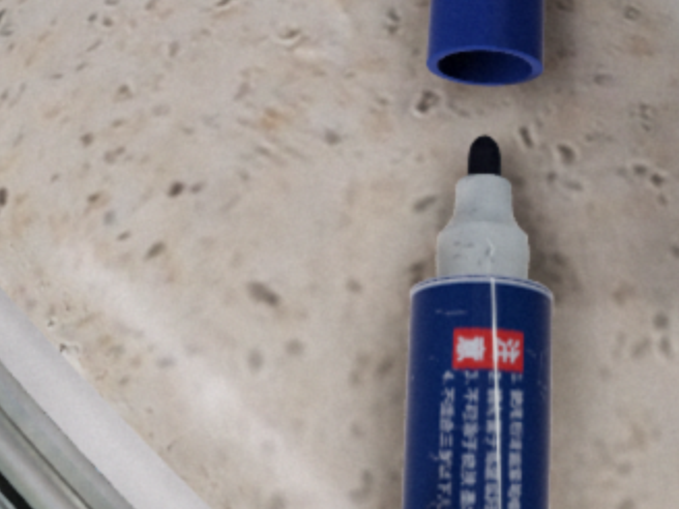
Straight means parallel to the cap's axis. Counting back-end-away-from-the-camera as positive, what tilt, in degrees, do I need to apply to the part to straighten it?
14 degrees

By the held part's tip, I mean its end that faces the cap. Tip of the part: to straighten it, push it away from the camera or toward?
Toward

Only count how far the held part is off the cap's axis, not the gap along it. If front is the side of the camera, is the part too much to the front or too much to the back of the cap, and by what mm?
Too much to the back, 5 mm.
